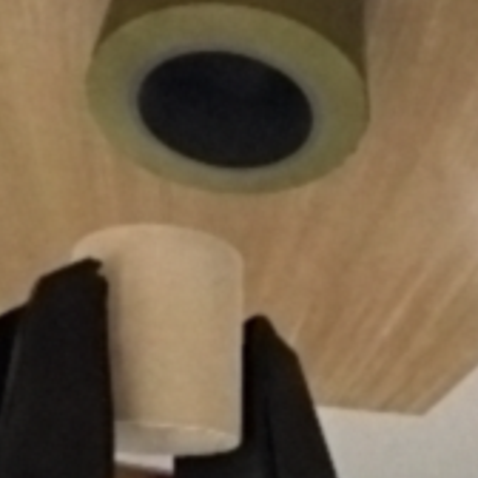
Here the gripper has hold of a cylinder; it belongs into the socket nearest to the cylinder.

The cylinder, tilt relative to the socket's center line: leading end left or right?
Left
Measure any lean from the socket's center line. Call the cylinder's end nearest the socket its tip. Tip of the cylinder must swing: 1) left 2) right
2
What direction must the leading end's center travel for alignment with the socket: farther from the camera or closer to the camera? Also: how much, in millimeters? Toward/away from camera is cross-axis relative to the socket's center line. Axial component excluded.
Closer, 7.4 mm
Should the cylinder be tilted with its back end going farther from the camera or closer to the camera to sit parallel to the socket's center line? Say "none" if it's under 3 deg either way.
Closer
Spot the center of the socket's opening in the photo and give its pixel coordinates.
[224, 115]
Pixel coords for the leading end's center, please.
[158, 260]
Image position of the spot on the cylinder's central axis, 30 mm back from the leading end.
[149, 436]
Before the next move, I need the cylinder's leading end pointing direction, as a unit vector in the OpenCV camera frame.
[0.05, -0.83, 0.55]
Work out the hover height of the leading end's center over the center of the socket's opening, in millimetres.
27.5 mm
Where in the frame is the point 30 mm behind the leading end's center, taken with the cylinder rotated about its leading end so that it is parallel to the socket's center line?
[124, 430]
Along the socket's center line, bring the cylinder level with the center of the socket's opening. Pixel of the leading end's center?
[182, 133]
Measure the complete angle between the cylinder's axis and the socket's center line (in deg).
8 deg
